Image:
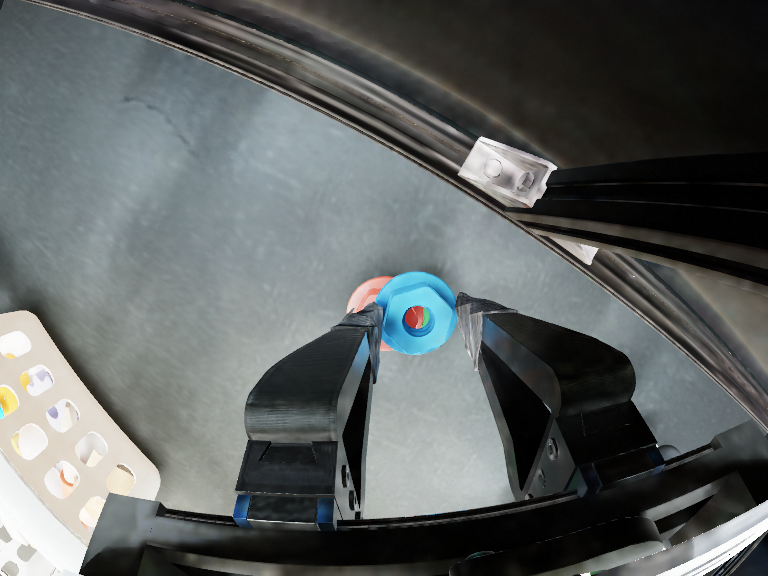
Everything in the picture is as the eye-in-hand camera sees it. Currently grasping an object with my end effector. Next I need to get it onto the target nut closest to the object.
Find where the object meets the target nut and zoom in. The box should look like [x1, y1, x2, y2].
[300, 200, 530, 430]
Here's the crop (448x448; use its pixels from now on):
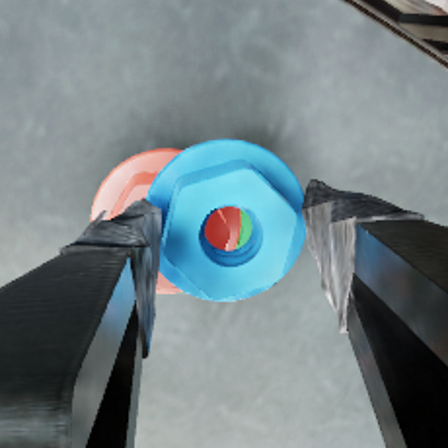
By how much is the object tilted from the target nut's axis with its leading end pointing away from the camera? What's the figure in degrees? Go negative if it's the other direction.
3.7
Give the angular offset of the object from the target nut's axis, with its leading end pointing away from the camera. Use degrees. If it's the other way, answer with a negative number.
3.7
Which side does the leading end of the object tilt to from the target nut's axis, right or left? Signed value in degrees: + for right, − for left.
0.5
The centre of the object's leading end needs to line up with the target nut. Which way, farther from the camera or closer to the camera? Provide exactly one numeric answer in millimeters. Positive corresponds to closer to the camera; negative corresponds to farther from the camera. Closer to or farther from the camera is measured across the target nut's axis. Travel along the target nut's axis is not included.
-1.7
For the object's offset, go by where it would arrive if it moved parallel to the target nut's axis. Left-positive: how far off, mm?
-12.4 mm
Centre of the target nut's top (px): (168,238)
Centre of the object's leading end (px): (225,220)
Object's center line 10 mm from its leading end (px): (229,232)
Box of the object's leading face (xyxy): [142, 138, 306, 299]
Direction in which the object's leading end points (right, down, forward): [-0.01, -0.16, 0.99]
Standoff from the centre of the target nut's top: 4.1 mm
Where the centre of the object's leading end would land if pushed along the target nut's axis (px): (222,215)
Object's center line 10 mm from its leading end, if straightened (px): (231,235)
